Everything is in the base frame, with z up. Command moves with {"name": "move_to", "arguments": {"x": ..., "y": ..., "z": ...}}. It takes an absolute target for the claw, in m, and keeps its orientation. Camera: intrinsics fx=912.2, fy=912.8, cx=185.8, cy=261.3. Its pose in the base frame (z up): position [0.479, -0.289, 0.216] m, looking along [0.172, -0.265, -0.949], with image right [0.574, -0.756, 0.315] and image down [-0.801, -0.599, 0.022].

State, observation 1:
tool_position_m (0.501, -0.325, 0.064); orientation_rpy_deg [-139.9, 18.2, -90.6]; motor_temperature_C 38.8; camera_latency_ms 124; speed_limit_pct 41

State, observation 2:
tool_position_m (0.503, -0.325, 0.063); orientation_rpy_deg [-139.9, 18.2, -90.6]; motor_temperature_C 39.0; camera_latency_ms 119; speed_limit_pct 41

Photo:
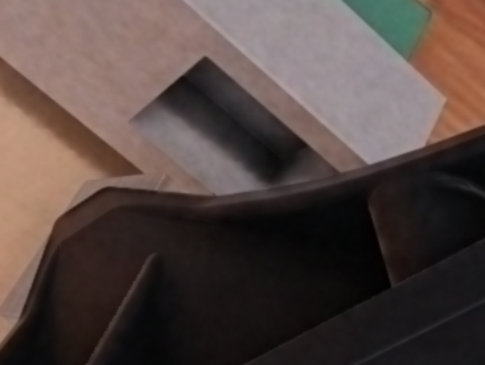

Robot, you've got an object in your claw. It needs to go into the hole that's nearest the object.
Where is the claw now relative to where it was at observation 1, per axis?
(0.002, 0.000, -0.001)
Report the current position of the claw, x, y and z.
(0.503, -0.325, 0.063)
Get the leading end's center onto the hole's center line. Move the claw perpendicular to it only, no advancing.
{"name": "move_to", "arguments": {"x": 0.502, "y": -0.325, "z": 0.061}}
